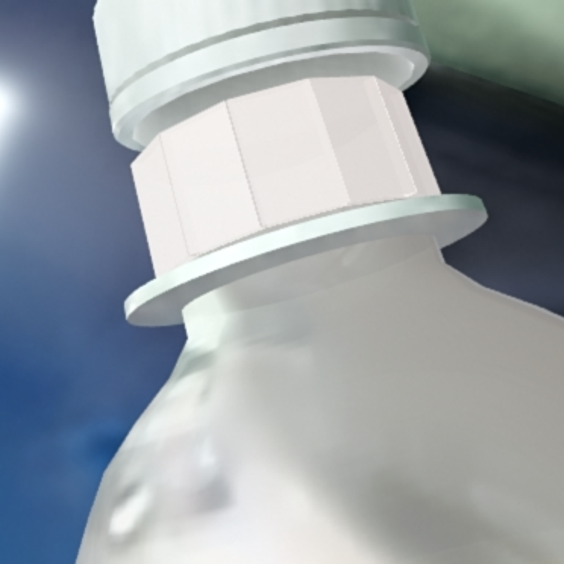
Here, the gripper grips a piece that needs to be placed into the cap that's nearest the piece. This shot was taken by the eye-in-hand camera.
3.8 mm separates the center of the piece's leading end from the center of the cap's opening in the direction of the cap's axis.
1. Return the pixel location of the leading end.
[267, 139]
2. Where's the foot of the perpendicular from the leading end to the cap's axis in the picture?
[281, 137]
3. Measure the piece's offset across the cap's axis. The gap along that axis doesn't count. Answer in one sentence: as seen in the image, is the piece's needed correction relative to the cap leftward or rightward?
Its needed correction is rightward.
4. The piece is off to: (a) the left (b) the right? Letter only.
a
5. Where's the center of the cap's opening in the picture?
[273, 106]
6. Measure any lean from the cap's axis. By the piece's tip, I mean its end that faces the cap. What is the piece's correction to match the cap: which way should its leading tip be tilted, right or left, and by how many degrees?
Right, 2.7 degrees
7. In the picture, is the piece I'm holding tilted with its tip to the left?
Yes
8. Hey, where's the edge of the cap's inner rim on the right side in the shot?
[415, 71]
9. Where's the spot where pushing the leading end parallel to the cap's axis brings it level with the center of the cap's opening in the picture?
[260, 109]
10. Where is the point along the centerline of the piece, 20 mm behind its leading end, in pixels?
[318, 307]
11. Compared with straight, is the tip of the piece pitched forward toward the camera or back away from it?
The tip is pitched back away from the camera.
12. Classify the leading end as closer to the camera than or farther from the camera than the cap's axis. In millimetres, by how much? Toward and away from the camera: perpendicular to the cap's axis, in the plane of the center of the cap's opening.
0.4 mm closer
